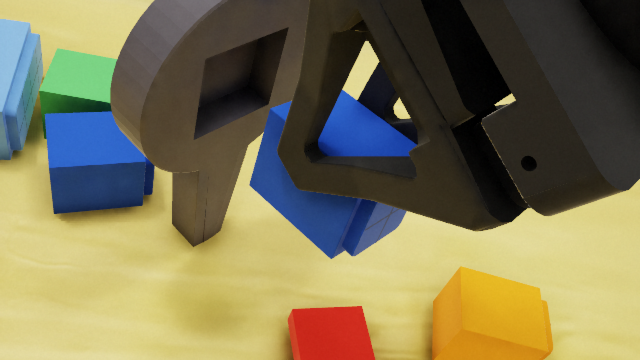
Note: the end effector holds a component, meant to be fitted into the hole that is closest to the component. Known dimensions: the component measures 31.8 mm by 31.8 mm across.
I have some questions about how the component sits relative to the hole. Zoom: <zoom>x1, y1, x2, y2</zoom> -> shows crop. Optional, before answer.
<zoom>110, 0, 440, 330</zoom>
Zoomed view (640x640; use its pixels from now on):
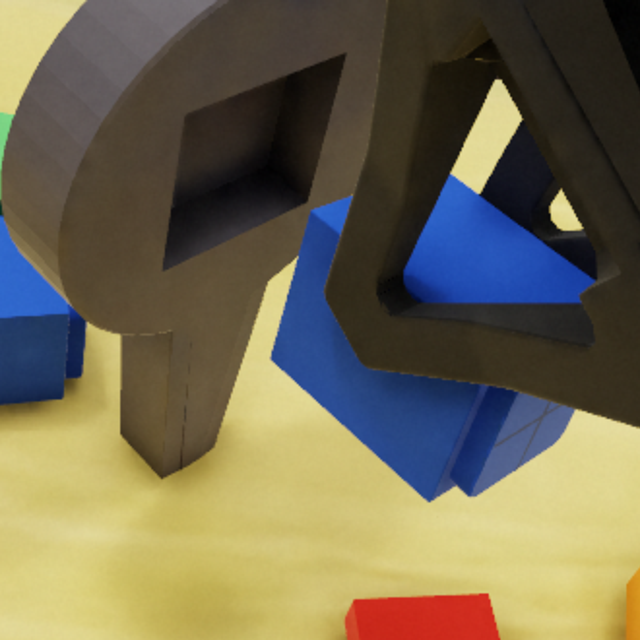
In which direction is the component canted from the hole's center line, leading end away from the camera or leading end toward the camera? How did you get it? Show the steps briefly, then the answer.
Leading end at (355, 261)
30 mm back along its center line: (481, 365)
If it were straight, that would be at (479, 374)
The difference has a component of 3.8 px toward the camera
At about 1.64 px/mm, that's 3.8 / 1.64 = 2.3 mm
Its tail end leans asin(2.3 / 30) = 4° that way, so its leading end points away from the camera
Final answer: away
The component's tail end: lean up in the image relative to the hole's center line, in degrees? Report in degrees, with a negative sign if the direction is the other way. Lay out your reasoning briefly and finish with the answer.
Leading end at (355, 261)
30 mm back along its center line: (481, 365)
If it were straight, that would be at (479, 374)
The difference has a component of 8.4 px up in the image
At about 6.13 px/mm, that's 8.4 / 6.13 = 1.4 mm
Its tail end leans asin(1.4 / 30) = 3° that way, so its leading end points down in the image
Final answer: 3
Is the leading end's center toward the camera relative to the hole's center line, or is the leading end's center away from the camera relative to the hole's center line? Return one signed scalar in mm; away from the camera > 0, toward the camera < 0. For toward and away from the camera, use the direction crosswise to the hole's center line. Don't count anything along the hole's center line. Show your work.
Leading end at (355, 261), hole at (253, 163)
Gap along the axis ≈ 28.2 mm
Pushed straight in, it lands at (248, 164)
Its miss has a component of 2.6 px toward the camera
Scale that way ≈ 2.86 px/mm
Offset = 2.6 / 2.86 = 0.9 mm
Final answer: -0.9
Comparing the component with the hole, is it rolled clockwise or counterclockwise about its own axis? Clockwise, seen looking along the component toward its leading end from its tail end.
clockwise
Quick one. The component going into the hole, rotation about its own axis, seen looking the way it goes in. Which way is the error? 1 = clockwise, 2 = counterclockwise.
1
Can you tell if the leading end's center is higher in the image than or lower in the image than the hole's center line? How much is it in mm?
0.8 mm lower
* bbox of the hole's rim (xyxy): [161, 52, 347, 272]
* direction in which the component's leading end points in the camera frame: [-0.70, -0.59, 0.40]
